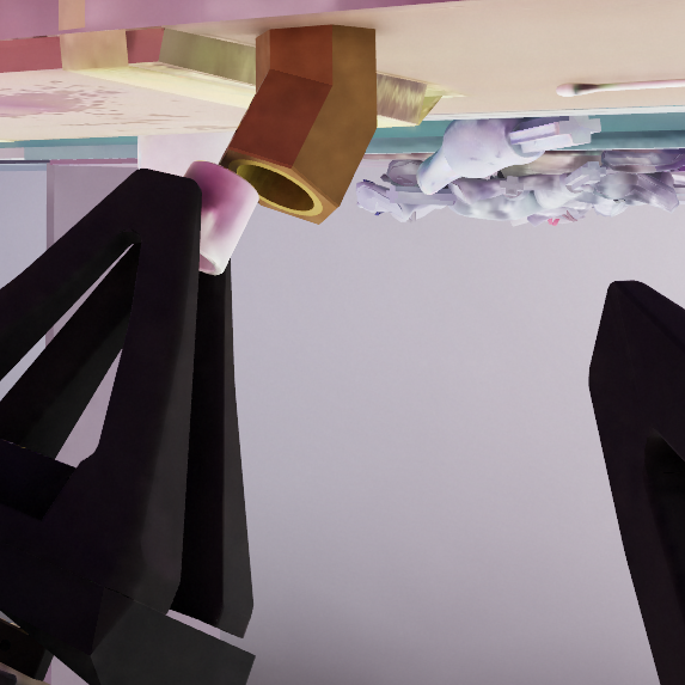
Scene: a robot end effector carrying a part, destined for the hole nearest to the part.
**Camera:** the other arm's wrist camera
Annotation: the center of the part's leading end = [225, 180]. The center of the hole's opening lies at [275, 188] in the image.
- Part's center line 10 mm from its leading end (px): [202, 222]
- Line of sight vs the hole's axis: 70.5°
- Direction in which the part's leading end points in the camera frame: [0.46, -0.81, 0.37]
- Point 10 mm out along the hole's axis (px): [254, 229]
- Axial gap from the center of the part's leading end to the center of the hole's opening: 3.3 mm
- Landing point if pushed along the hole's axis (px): [232, 167]
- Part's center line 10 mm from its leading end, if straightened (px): [203, 222]
